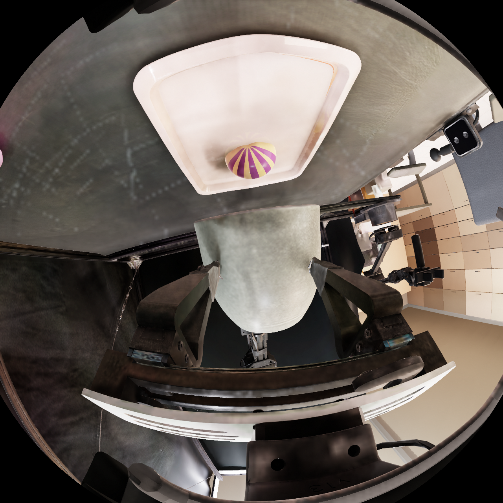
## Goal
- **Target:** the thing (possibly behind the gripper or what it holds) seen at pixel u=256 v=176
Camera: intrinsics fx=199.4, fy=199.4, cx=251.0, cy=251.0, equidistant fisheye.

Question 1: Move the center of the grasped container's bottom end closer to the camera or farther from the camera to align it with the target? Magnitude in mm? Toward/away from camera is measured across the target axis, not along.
Unclear from this view: somewhere between 5 mm closer and 7 mm farther. I'd look again from closer, or from another side.
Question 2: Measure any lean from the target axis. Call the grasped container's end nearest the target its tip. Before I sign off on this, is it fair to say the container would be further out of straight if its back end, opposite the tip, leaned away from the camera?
Yes
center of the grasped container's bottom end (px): (256, 212)
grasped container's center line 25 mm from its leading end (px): (260, 237)
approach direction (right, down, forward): [-0.21, -0.98, 0.07]
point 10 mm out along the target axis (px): (258, 184)
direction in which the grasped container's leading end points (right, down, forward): [-0.13, -0.98, -0.14]
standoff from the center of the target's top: 40 mm
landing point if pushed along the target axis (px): (248, 176)
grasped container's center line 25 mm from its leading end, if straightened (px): (262, 236)
